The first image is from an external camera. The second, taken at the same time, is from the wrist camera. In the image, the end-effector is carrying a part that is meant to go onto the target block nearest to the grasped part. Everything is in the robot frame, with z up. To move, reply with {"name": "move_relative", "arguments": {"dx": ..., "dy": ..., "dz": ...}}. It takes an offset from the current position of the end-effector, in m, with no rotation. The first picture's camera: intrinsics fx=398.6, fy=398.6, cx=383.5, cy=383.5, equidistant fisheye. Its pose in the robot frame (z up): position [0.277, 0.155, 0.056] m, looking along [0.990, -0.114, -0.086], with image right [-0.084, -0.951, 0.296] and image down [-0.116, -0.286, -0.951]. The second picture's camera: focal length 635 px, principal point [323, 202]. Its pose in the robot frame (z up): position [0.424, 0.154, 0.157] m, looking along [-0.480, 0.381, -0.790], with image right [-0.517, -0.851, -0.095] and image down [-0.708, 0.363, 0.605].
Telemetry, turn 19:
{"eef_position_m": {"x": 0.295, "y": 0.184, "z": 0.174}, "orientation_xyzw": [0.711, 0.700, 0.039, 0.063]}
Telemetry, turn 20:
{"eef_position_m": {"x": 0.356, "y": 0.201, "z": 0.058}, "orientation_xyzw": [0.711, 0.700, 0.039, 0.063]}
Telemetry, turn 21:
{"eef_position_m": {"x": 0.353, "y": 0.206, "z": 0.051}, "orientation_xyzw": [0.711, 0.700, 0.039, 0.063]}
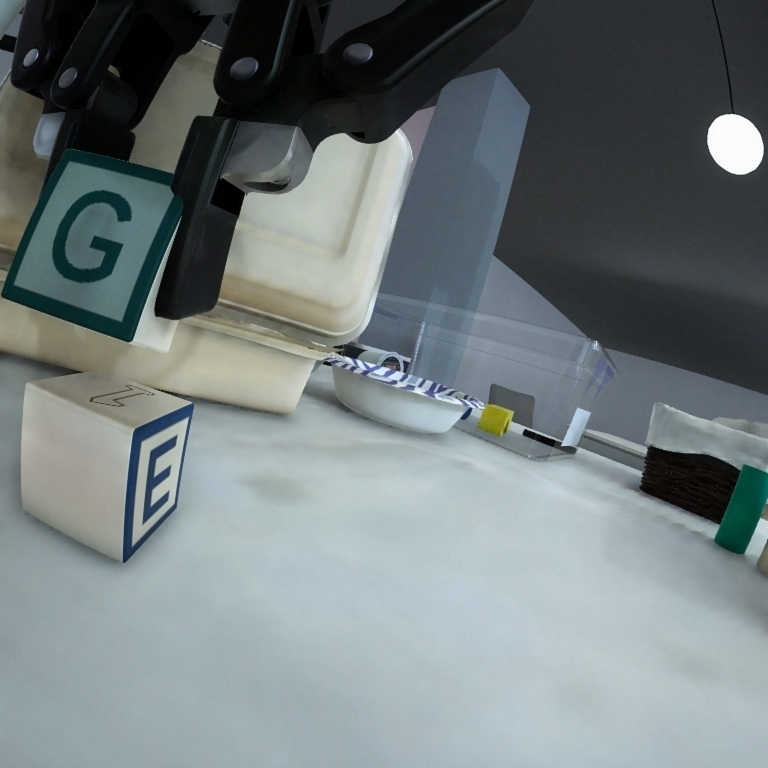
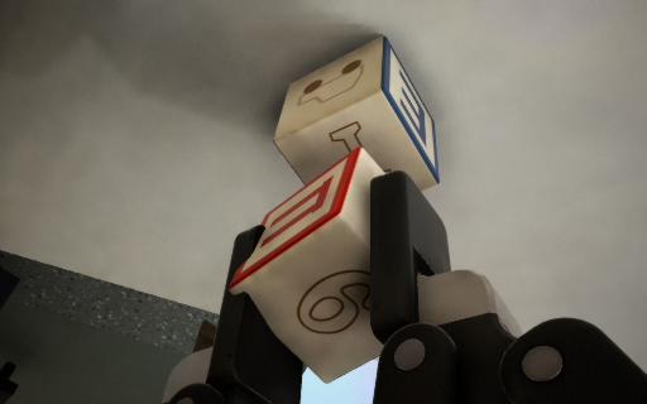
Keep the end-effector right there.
{"name": "move_relative", "arguments": {"dx": 0.000, "dy": 0.000, "dz": 0.000}}

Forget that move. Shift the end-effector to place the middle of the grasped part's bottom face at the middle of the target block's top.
{"name": "move_relative", "arguments": {"dx": 0.008, "dy": -0.005, "dz": -0.013}}
